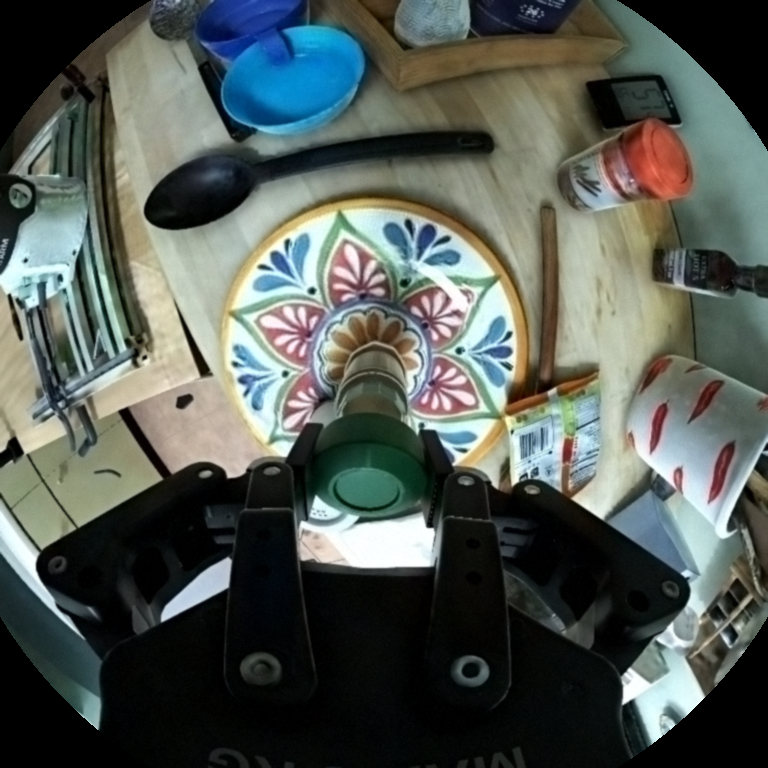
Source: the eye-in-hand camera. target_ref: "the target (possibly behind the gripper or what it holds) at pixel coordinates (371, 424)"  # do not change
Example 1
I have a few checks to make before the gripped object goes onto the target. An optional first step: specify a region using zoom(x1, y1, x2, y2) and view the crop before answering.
zoom(230, 340, 460, 570)
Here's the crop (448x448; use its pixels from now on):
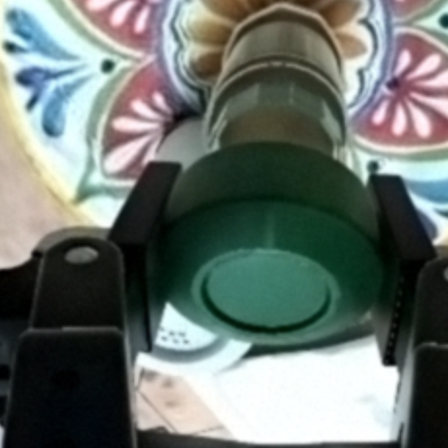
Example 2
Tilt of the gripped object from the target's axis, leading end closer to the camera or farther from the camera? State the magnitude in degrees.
13.1° closer
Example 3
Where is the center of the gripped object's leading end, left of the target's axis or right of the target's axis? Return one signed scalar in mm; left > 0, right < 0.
-0.1
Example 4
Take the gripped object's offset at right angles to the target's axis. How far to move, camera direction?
5.3 mm away from the camera.
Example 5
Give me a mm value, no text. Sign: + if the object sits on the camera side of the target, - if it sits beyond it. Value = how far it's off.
5.3
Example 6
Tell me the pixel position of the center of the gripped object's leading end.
(271, 222)
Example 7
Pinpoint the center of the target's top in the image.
(275, 164)
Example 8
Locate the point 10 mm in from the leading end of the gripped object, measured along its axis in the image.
(268, 260)
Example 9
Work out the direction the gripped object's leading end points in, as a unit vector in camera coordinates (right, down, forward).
[0.02, -0.53, 0.85]
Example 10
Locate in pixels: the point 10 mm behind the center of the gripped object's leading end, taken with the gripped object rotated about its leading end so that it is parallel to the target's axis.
(269, 251)
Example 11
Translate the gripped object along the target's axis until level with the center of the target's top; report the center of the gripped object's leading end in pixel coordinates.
(277, 144)
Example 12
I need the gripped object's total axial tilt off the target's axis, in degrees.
13.1
